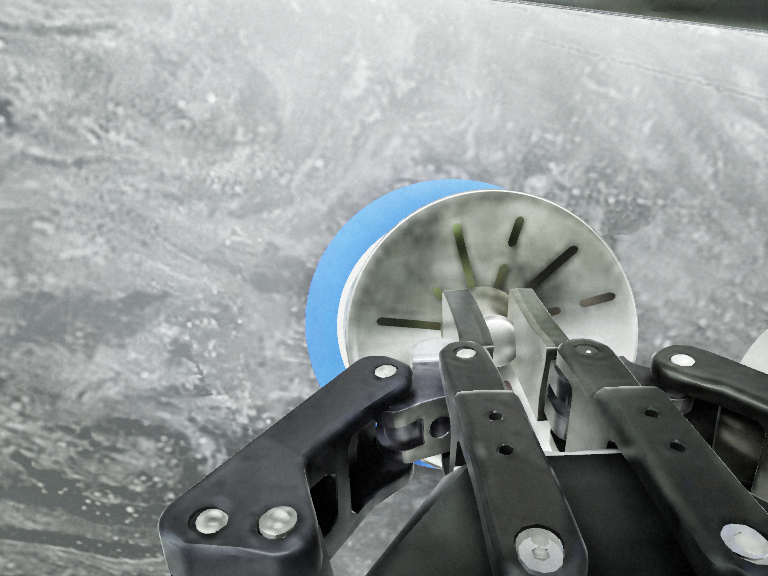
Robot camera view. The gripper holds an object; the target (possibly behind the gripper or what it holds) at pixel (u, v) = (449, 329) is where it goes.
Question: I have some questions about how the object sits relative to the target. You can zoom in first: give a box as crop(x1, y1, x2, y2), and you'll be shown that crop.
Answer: crop(290, 110, 740, 560)
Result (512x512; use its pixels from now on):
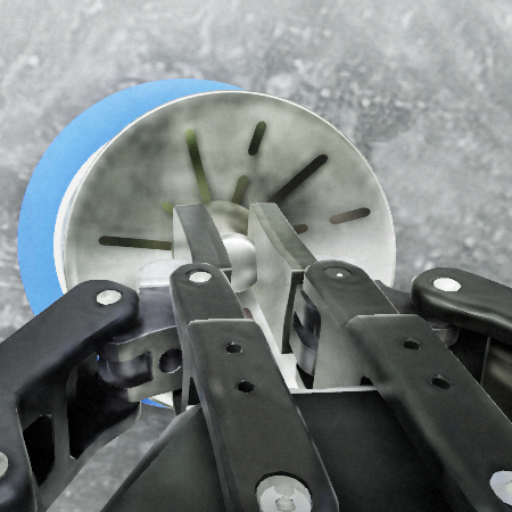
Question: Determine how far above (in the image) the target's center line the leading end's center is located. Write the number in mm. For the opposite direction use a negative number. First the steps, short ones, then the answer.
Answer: Leading end at [217, 247], target at [181, 249]
Gap along the axis ≈ 17.0 mm
Pushed straight in, it lands at [214, 237]
Its miss has a component of 12.8 px toward the top of the picture
Scale that way ≈ 3.17 px/mm
Offset = 12.8 / 3.17 = 4.0 mm
Final answer: +4.0
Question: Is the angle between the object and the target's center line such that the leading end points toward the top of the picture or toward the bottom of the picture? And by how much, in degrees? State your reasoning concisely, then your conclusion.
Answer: Leading end at [217, 247]
20 mm back along its center line: [229, 258]
If it were straight, that would be at [222, 263]
The difference has a component of 5.2 px toward the top of the picture
At about 3.89 px/mm, that's 5.2 / 3.89 = 1.3 mm
Its back end leans asin(1.3 / 20) = 4° that way, so its leading end points toward the bottom of the picture
Final answer: 4° down
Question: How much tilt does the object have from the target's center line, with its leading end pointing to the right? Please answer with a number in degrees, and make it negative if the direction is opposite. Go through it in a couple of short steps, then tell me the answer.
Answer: Leading end at [217, 247]
20 mm back along its center line: [229, 258]
If it were straight, that would be at [222, 263]
The difference has a component of 7.0 px to the right
At about 4.02 px/mm, that's 7.0 / 4.02 = 1.7 mm
Its back end leans asin(1.7 / 20) = 5° that way, so its leading end points to the left
Final answer: -5
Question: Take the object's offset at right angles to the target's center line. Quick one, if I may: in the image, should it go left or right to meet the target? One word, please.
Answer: left
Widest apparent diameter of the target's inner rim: 247 px
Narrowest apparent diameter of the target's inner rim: 240 px
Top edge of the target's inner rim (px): [183, 125]
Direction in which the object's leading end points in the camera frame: [0.02, -0.06, 1.00]
